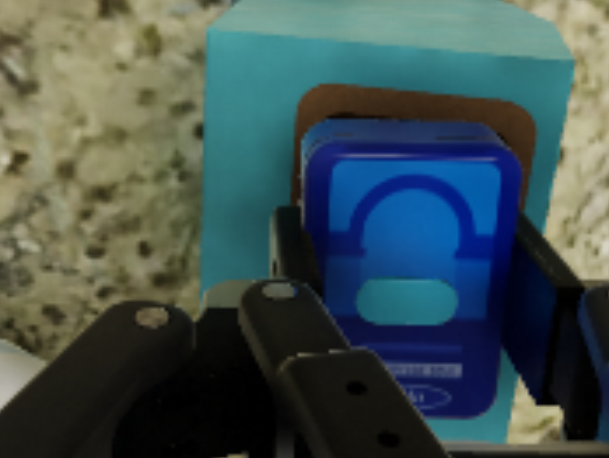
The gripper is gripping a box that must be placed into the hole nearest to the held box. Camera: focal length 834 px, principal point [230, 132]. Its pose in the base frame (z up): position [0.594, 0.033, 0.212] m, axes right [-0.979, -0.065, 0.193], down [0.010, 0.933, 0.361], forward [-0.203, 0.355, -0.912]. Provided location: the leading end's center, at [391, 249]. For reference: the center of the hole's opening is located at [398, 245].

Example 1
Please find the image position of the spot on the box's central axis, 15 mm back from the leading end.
[403, 283]

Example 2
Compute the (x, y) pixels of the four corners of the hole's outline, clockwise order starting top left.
[316, 109], [515, 130], [476, 372], [299, 343]

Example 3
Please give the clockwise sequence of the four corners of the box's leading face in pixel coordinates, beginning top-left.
[303, 116], [499, 120], [472, 370], [293, 365]

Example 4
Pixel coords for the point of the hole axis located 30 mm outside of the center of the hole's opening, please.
[391, 321]

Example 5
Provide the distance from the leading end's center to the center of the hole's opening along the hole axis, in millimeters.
7.2 mm

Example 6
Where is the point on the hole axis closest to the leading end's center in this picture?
[397, 261]

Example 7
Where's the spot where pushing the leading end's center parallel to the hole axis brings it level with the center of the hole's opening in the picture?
[393, 233]

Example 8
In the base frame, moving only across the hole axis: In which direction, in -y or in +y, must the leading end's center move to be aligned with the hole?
+y

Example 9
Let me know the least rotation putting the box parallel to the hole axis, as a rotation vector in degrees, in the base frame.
[-3, 11, 2]

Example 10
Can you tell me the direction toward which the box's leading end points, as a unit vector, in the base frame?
[-0.23, 0.06, -0.97]

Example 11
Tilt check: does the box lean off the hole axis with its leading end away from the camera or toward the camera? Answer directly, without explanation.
Away

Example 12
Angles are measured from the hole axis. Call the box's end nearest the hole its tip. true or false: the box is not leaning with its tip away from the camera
false

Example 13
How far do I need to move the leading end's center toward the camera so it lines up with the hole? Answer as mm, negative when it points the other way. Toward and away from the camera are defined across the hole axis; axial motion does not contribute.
-2.6

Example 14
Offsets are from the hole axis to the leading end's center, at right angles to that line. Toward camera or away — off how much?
2.6 mm toward the camera.

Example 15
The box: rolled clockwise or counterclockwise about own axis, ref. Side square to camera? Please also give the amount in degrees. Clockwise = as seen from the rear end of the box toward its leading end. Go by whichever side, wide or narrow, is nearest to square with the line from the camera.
Clockwise, 21 degrees

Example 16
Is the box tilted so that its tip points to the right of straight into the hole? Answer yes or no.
no

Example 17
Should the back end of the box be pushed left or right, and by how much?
Left, 11°

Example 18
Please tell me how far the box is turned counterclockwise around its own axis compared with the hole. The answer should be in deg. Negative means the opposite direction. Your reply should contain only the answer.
2

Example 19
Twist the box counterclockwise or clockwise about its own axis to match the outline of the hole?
Clockwise
